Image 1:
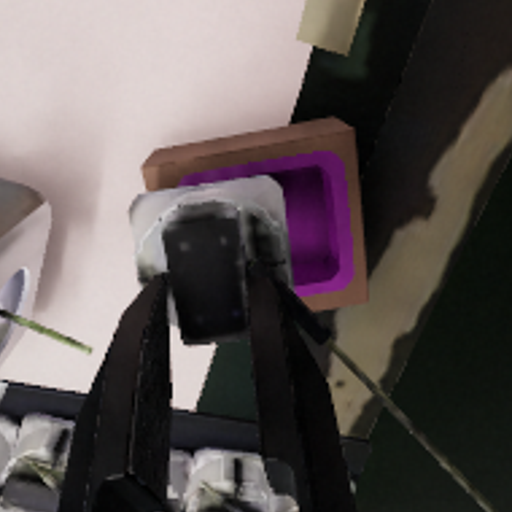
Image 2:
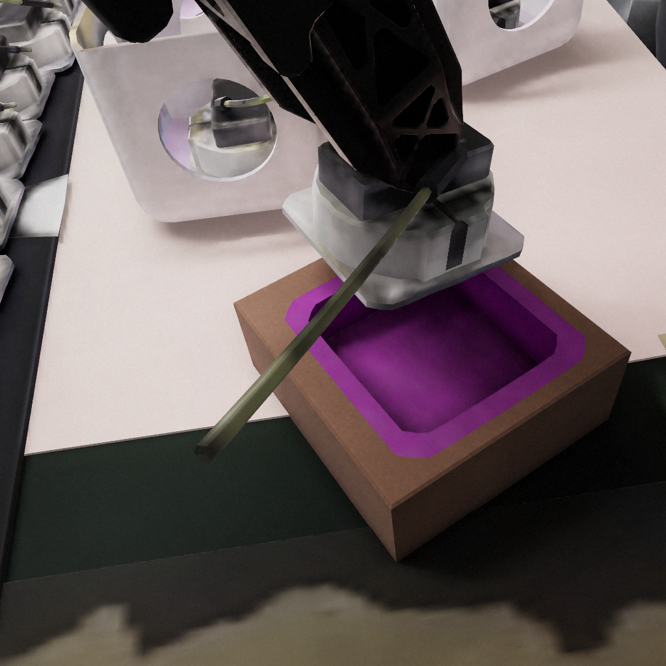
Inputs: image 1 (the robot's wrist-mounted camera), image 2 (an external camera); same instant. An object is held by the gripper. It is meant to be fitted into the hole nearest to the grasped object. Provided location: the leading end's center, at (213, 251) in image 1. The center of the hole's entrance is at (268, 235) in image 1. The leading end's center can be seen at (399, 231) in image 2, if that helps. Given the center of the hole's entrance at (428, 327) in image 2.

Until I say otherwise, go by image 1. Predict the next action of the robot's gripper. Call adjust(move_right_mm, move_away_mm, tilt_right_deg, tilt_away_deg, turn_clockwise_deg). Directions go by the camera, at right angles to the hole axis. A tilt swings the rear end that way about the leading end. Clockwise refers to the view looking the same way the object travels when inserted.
adjust(20.1, 3.7, 0, 7, -2)
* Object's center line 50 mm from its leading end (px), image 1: (203, 329)
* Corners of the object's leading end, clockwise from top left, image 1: (126, 194), (279, 172), (296, 305), (152, 324)
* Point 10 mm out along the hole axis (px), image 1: (270, 246)
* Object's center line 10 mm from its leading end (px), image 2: (401, 199)
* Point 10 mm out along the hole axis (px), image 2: (428, 301)
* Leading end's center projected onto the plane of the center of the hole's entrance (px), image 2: (401, 277)
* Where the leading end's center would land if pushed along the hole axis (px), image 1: (215, 230)
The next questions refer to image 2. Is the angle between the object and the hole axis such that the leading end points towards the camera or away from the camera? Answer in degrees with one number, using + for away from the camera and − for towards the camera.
-4
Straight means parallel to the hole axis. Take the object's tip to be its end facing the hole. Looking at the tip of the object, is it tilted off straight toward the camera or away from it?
Toward
